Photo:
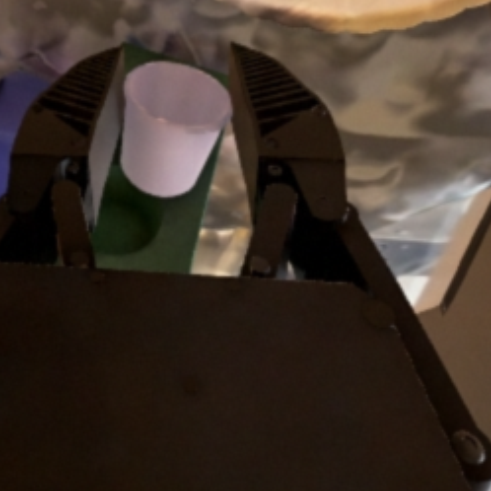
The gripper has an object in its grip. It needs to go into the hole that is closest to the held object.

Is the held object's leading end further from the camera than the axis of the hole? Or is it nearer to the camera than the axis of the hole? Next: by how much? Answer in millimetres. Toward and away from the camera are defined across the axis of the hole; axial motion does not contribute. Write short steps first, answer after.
Leading end at [158, 169], hole at [113, 206]
Gap along the axis ≈ 4.0 mm
Pushed straight in, it lands at [156, 175]
Its miss has a component of 41.1 px further from the camera
Scale that way ≈ 2.23 px/mm
Offset = 41.1 / 2.23 = 18.4 mm
Final answer: Further, 18.4 mm

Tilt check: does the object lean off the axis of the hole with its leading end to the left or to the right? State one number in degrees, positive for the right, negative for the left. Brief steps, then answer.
Leading end at [158, 169]
30 mm back along its center line: [174, 109]
If it were straight, that would be at [171, 118]
The difference has a component of 1.3 px to the right
At about 2.76 px/mm, that's 1.3 / 2.76 = 0.5 mm
Its tail end leans asin(0.5 / 30) = 1° that way, so its leading end points to the left
Final answer: -1

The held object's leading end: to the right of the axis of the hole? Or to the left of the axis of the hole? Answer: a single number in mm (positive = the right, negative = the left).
+13.3

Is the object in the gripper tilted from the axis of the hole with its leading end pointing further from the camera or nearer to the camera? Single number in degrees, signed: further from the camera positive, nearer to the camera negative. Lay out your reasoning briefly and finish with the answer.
Leading end at [158, 169]
30 mm back along its center line: [174, 109]
If it were straight, that would be at [171, 118]
The difference has a component of 10.7 px further from the camera
At about 2.02 px/mm, that's 10.7 / 2.02 = 5.3 mm
Its tail end leans asin(5.3 / 30) = 10° that way, so its leading end points nearer to the camera
Final answer: -10
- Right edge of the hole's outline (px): [162, 220]
